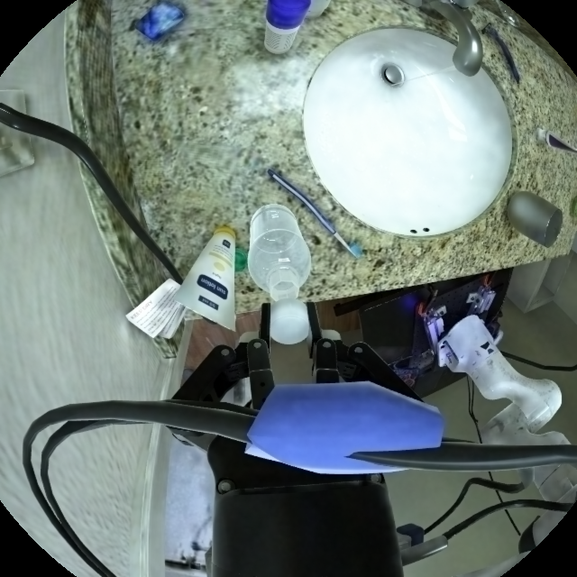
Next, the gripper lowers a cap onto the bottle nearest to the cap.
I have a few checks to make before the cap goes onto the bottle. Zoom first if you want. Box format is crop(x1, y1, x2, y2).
crop(240, 260, 340, 360)
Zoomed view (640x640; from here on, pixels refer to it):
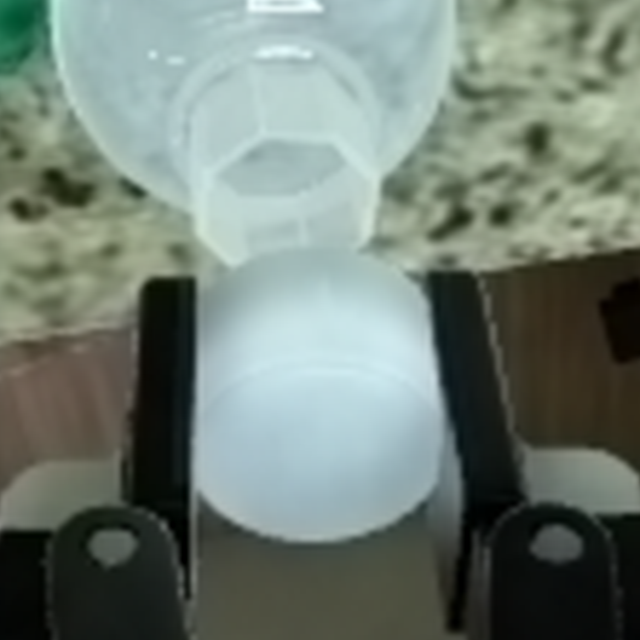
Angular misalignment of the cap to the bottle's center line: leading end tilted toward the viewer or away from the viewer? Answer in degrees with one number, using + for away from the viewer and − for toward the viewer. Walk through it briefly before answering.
Leading end at (311, 343)
10 mm back along its center line: (314, 403)
If it were straight, that would be at (322, 402)
The difference has a component of 0.4 px away from the viewer
At about 6.62 px/mm, that's 0.4 / 6.62 = 0.1 mm
Its rear end leans asin(0.1 / 10) = 1° that way, so its leading end points toward the viewer
Answer: -1
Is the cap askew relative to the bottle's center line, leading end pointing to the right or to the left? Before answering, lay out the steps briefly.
Leading end at (311, 343)
10 mm back along its center line: (314, 403)
If it were straight, that would be at (322, 402)
The difference has a component of 8.1 px to the left
At about 9.11 px/mm, that's 8.1 / 9.11 = 0.9 mm
Its rear end leans asin(0.9 / 10) = 5° that way, so its leading end points to the right
Answer: Right
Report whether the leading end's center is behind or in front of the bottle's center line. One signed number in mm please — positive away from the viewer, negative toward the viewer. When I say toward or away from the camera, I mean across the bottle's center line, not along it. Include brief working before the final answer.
Leading end at (311, 343), bottle at (288, 208)
Gap along the axis ≈ 18.4 mm
Pushed straight on, it lands at (293, 247)
Its miss has a component of 39.4 px away from the viewer
Scale that way ≈ 6.53 px/mm
Offset = 39.4 / 6.53 = 6.0 mm
Answer: 6.0
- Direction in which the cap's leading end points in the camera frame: [-0.04, -0.59, 0.81]
